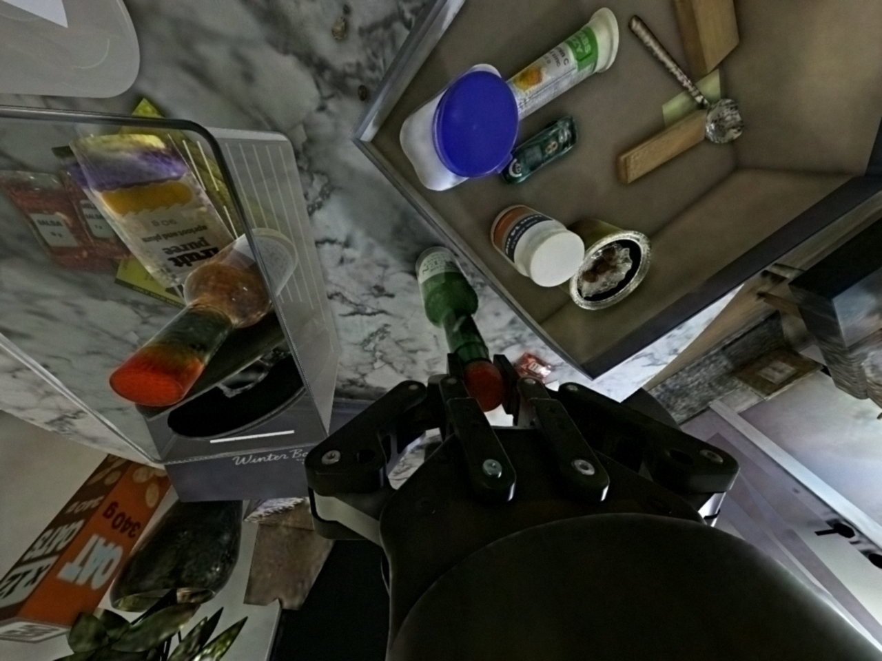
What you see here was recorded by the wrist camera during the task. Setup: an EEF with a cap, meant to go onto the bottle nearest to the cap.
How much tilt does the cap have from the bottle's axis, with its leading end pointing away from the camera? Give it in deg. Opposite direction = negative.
19
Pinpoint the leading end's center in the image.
[479, 379]
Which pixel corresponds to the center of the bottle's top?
[476, 371]
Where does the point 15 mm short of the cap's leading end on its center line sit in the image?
[484, 393]
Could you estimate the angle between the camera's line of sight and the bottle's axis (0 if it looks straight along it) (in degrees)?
48°
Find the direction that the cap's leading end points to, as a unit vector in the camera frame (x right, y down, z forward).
[-0.04, -0.30, 0.95]
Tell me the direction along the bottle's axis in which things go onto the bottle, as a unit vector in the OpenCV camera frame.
[-0.16, -0.58, 0.80]
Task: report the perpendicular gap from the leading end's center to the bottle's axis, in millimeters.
0.3 mm
